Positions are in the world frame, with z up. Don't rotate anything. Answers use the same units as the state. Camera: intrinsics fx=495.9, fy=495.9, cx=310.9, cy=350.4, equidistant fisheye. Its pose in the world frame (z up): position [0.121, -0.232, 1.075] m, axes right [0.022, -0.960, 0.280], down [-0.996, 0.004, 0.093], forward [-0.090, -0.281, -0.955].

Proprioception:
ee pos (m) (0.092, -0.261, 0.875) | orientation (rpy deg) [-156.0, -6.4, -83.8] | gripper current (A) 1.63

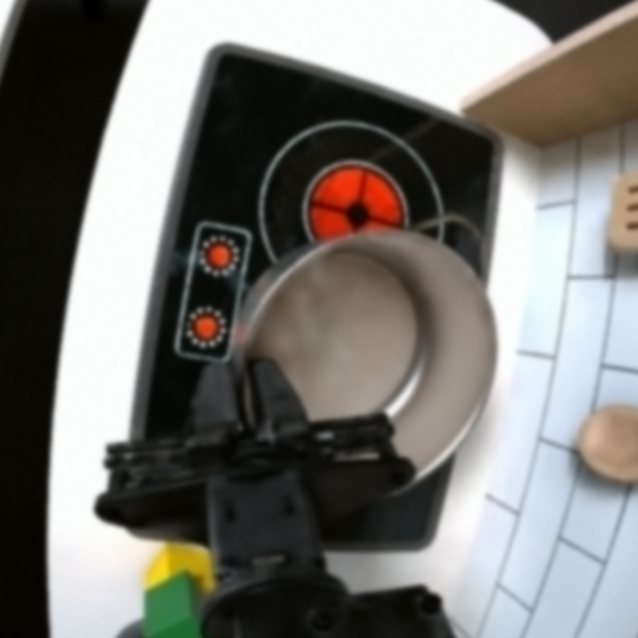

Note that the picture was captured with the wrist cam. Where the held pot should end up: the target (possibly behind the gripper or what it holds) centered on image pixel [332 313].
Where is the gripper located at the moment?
(0.092, -0.261, 0.875)
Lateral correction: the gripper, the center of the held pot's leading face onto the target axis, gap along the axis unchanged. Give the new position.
(0.107, -0.264, 0.875)
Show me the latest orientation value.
[-156.0, -6.4, -83.8]
